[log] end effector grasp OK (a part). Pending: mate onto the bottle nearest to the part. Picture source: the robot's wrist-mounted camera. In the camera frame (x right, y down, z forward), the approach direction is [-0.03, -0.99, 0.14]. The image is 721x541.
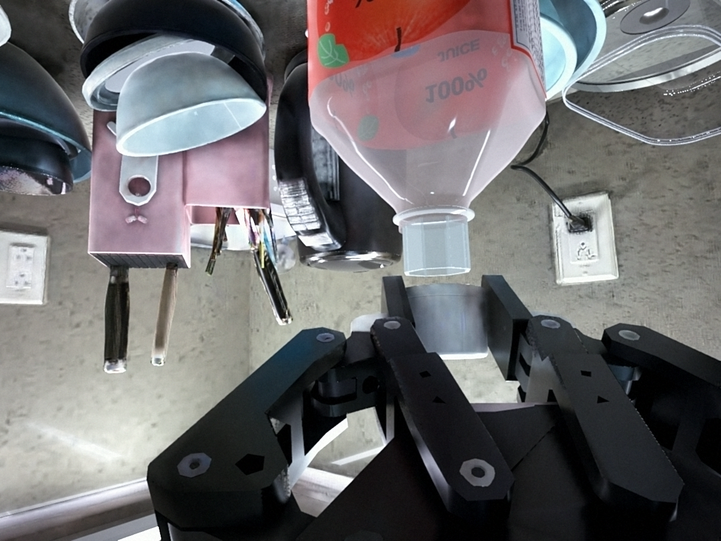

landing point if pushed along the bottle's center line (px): (438, 267)

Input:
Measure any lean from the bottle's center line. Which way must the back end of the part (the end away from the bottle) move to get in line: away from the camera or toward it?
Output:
Away from the camera

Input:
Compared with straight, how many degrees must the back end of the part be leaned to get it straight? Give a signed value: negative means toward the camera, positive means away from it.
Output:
+6°
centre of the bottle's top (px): (436, 272)
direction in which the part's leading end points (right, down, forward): [0.00, -0.97, 0.23]
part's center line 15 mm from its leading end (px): (441, 332)

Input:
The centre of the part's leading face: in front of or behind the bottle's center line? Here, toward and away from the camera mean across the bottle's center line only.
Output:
in front

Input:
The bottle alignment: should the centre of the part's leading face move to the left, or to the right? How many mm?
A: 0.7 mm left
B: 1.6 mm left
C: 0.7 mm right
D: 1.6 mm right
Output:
A
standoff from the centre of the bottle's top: 8.8 mm
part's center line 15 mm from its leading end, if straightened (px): (441, 333)
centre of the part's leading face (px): (439, 291)
